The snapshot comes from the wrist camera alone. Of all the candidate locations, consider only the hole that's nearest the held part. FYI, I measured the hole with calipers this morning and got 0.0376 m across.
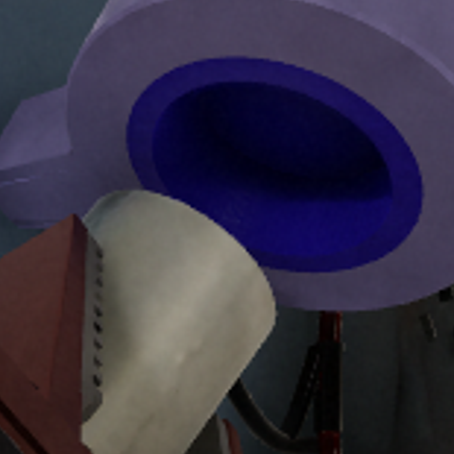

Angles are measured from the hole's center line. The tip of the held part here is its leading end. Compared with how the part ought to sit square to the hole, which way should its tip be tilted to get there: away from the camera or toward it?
Away from the camera

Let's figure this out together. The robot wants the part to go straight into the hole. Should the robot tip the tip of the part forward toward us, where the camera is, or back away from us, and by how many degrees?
Back away from us, 3 degrees.

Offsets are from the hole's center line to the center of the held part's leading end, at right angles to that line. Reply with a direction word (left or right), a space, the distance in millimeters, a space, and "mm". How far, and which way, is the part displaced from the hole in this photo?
left 6.2 mm

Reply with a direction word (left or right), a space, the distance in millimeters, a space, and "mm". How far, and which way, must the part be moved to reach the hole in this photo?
right 6.2 mm

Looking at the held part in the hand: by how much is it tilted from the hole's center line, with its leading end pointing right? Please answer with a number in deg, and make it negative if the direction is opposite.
+11

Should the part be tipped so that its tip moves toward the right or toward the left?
Its tip should move toward the left.

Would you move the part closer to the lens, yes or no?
Yes

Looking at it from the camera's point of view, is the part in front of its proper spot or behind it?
behind
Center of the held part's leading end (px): [180, 269]
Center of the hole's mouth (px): [266, 176]
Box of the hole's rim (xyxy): [151, 81, 392, 256]
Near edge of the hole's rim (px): [306, 94]
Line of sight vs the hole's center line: 51 degrees
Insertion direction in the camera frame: [0.42, -0.82, 0.39]
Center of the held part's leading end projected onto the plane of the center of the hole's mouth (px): [200, 227]
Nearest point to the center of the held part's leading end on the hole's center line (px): [246, 221]
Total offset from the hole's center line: 20.0 mm
